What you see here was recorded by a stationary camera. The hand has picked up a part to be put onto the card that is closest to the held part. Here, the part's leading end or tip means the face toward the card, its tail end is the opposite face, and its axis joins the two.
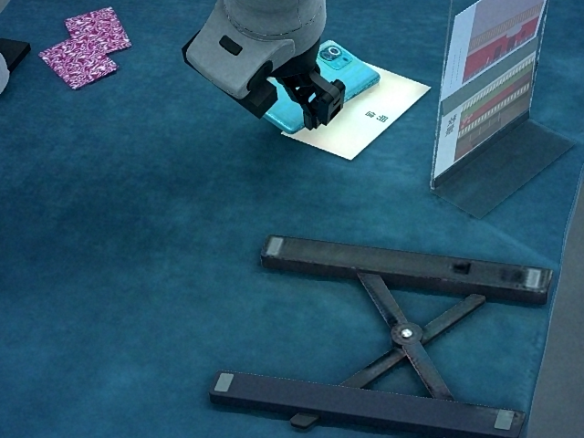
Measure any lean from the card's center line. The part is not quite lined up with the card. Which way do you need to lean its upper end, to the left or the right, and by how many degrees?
To the left, 21°
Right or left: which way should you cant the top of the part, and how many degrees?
Left, 21 degrees
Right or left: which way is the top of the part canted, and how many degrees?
Right, 21 degrees
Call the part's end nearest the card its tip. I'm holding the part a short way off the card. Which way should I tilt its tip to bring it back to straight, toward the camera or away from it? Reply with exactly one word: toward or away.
toward
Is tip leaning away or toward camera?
away
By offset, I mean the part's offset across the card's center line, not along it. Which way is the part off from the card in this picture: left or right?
left
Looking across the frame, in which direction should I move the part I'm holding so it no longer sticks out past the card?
To the right.
